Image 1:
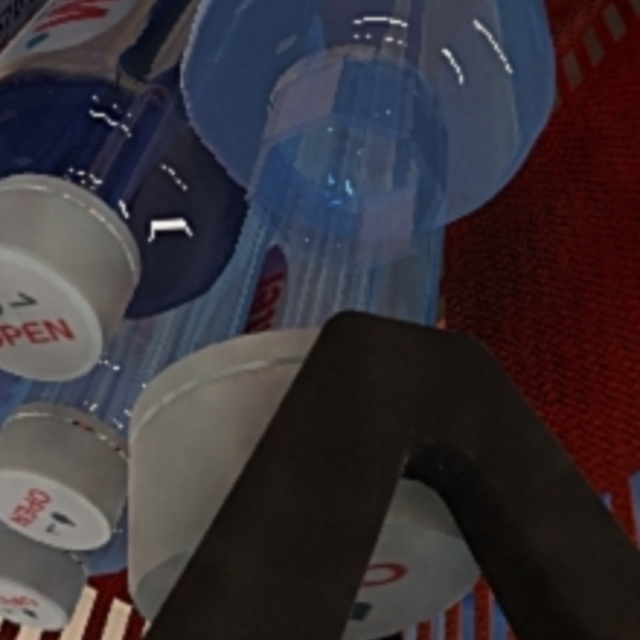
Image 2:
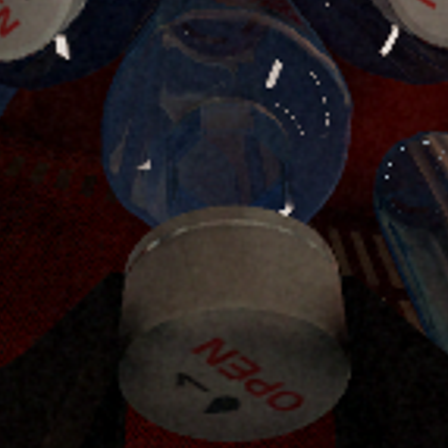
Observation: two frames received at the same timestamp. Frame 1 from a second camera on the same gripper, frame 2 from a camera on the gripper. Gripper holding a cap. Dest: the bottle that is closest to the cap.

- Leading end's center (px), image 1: [291, 424]
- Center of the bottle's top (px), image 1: [342, 198]
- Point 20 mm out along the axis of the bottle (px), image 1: [321, 303]
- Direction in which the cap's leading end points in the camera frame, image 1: [-0.07, -0.61, 0.79]
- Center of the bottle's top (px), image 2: [229, 187]
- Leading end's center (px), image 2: [231, 283]
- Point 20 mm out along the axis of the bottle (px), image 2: [232, 233]
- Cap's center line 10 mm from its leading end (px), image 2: [232, 333]
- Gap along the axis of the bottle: 37.4 mm
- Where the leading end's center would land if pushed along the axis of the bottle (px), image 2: [226, 186]
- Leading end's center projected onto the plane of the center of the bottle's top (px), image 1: [338, 201]
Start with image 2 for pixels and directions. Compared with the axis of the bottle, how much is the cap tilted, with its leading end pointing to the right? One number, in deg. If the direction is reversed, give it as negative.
1
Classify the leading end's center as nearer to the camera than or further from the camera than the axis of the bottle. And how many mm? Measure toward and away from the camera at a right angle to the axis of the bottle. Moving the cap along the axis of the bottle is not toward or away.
Nearer, 0.4 mm
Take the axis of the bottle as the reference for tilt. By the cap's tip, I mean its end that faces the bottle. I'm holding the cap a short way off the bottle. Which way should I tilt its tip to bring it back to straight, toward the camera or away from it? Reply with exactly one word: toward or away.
away
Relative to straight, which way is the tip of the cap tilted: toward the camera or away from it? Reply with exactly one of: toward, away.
toward
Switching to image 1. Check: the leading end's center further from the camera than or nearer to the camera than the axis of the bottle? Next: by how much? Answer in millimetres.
Further, 0.6 mm
